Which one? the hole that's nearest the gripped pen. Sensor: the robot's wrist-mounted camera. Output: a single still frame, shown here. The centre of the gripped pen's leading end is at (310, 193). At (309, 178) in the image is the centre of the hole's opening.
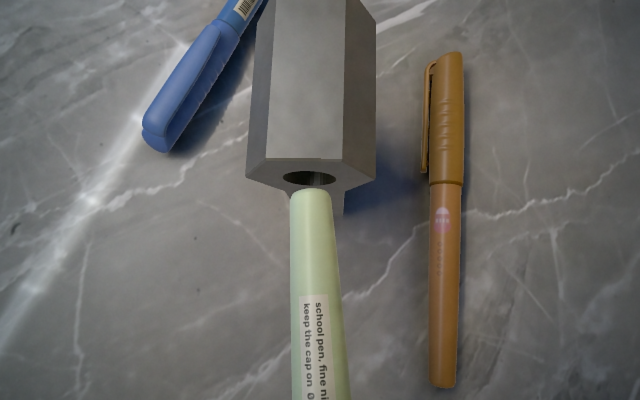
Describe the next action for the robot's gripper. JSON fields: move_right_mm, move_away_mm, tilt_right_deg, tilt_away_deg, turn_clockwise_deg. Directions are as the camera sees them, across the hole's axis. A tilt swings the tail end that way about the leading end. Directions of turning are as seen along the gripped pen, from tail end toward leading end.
{"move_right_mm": -0.3, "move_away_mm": 9.9, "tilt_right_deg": -5, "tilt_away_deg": 9, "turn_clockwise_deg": 0}
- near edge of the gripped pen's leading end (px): (310, 185)
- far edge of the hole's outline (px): (309, 185)
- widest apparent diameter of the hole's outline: 54 px
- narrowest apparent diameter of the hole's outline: 14 px
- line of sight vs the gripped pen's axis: 68°
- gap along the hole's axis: 6 mm
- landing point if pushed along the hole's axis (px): (311, 167)
